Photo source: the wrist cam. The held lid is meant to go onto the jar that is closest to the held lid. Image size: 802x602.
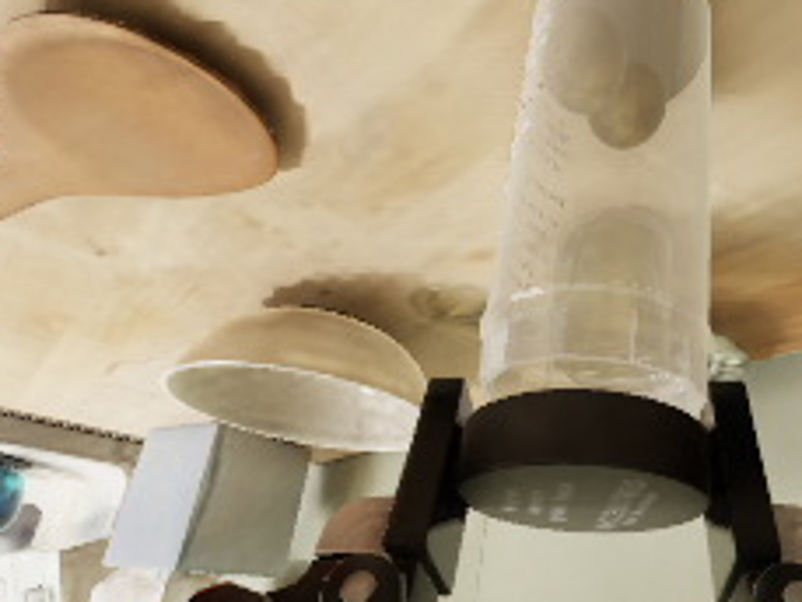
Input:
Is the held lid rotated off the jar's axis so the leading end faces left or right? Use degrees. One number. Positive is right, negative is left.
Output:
-1

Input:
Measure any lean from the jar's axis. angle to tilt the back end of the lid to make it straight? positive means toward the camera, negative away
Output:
-5°

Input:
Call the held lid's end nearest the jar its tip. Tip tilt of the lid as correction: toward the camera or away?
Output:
As correction, the tip should be tilted 5° toward the camera.

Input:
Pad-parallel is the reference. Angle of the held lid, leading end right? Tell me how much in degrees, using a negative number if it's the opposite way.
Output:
+1

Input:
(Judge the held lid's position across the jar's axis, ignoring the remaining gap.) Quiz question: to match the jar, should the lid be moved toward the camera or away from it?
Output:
Toward it

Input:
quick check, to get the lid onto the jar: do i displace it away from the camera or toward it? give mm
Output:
toward the camera, 8 mm

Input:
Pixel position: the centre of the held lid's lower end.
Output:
(585, 442)

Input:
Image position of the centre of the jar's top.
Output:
(590, 402)

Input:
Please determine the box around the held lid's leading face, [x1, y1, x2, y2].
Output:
[463, 386, 709, 479]

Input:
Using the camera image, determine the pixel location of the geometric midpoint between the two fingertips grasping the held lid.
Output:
(585, 399)

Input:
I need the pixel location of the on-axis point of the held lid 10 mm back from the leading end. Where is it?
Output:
(583, 489)

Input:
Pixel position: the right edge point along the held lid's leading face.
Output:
(708, 448)

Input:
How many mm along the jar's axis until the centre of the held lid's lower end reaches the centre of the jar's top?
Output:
6 mm

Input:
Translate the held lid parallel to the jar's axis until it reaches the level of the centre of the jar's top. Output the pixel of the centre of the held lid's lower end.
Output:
(587, 416)

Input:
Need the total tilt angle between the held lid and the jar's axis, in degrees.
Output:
5°
